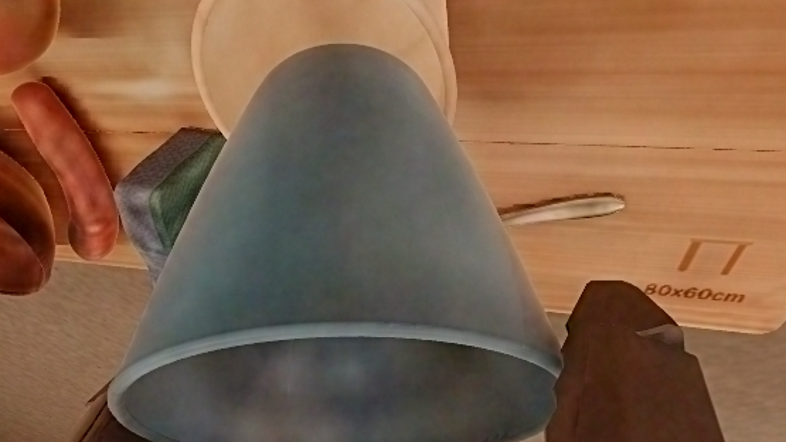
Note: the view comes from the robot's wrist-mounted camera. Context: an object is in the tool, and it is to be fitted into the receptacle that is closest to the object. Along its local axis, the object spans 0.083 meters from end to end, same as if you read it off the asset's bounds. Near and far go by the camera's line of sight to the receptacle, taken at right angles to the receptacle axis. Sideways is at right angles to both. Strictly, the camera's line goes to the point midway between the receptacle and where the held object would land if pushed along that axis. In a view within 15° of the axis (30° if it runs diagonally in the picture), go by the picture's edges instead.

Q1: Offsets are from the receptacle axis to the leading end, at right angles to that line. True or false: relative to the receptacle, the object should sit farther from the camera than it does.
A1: True

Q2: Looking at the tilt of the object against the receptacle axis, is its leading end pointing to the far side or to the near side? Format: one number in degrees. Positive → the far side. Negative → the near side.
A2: -1

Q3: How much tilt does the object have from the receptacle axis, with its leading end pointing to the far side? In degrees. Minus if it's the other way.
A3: -1
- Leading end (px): (343, 118)
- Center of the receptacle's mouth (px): (319, 97)
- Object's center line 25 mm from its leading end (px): (344, 187)
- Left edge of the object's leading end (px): (257, 91)
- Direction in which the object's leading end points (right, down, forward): [-0.02, -0.83, 0.55]
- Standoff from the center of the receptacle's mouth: 26 mm
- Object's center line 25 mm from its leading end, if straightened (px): (319, 176)
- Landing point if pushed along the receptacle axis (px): (363, 72)
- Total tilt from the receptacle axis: 16°
